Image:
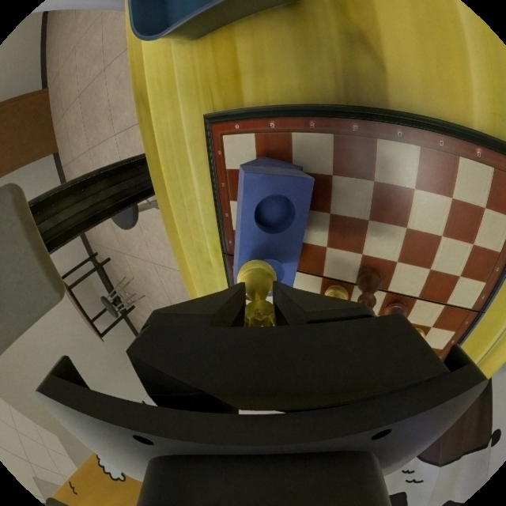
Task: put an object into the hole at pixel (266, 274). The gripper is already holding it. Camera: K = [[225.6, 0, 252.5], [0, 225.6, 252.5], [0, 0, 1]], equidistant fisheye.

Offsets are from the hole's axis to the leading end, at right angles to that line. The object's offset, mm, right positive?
-7.0 mm
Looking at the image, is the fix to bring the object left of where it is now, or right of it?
The fix is to bring it right.
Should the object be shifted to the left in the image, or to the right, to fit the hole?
It should be shifted to the right.
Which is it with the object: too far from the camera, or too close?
Too close to the camera, 16.6 mm.
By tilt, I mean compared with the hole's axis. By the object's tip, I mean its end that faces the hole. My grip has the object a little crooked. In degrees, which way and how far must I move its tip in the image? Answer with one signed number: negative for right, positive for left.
6°
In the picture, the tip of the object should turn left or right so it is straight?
left
